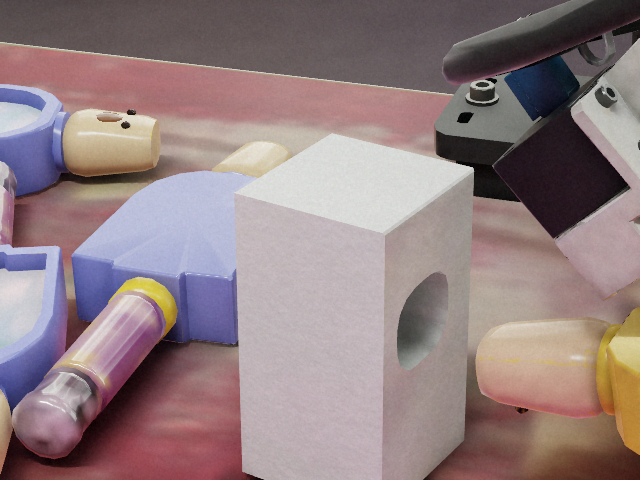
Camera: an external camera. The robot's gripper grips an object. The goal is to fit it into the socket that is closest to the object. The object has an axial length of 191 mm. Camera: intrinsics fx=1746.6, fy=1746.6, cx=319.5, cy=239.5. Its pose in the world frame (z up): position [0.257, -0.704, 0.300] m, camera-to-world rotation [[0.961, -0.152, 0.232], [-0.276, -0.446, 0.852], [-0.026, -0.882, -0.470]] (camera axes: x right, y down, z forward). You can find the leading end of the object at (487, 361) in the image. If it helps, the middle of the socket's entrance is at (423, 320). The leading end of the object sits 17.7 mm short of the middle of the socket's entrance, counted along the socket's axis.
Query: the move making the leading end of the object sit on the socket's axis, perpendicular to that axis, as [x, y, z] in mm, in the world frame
[-3.1, -2.7, 9.8]
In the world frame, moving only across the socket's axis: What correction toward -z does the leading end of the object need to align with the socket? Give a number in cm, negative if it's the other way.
-1.0
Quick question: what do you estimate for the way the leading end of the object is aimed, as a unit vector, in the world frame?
[-0.72, 0.67, -0.19]
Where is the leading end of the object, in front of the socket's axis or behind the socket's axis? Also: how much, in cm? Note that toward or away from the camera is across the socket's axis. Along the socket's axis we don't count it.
Behind, 0.9 cm
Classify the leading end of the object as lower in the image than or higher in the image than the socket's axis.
Lower
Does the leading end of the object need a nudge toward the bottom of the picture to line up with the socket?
No
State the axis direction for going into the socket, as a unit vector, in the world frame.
[-0.66, 0.75, 0.00]
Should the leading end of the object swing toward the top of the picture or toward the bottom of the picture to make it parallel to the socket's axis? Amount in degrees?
Up, 12°
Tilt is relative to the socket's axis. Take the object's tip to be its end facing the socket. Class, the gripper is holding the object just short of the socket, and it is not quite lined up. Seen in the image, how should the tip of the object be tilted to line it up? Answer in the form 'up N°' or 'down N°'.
up 12°
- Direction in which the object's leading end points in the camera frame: [-0.87, -0.03, 0.49]
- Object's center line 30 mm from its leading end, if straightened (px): (587, 391)
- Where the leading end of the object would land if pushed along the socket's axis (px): (430, 344)
